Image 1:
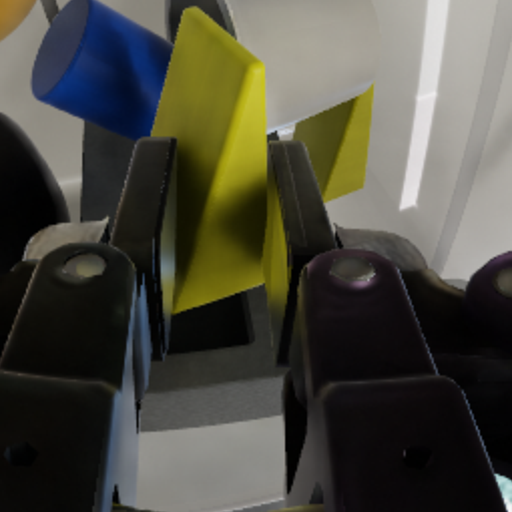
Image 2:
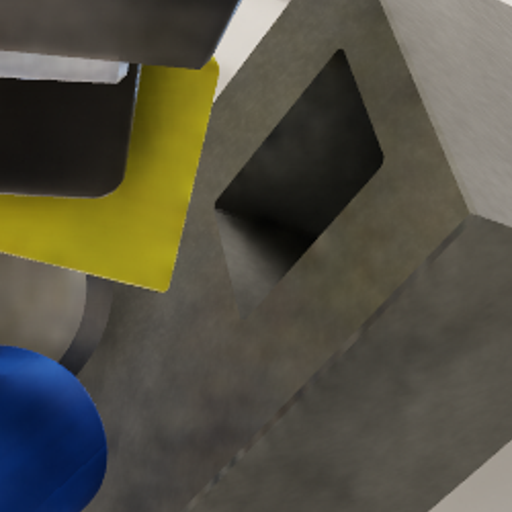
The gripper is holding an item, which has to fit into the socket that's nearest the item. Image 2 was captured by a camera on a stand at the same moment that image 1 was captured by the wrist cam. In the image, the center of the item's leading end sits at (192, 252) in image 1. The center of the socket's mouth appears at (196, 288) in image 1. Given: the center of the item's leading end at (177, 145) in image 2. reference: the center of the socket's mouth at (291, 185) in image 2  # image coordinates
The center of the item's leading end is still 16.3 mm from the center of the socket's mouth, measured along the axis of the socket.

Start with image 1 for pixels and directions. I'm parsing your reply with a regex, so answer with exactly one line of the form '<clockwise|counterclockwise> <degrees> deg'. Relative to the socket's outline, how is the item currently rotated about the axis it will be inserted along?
counterclockwise 16 deg
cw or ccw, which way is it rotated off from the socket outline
ccw
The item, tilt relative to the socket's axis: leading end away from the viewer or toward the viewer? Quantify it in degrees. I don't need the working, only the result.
16 degrees toward
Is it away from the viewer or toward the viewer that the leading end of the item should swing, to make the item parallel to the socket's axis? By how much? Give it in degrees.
16 degrees away
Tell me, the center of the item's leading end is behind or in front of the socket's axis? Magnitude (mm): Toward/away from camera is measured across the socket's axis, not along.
0.2 mm behind
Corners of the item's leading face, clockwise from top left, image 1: (126, 221), (210, 198), (270, 283), (170, 317)
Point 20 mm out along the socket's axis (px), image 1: (188, 244)
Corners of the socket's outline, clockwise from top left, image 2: (341, 44), (386, 161), (241, 324), (212, 204)
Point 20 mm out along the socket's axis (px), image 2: (151, 138)
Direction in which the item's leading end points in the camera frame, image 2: [0.88, 0.07, 0.47]
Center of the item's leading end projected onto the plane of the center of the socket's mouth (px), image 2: (288, 183)
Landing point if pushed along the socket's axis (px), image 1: (199, 286)
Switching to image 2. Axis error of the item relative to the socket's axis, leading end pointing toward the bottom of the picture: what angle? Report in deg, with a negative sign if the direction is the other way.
-12
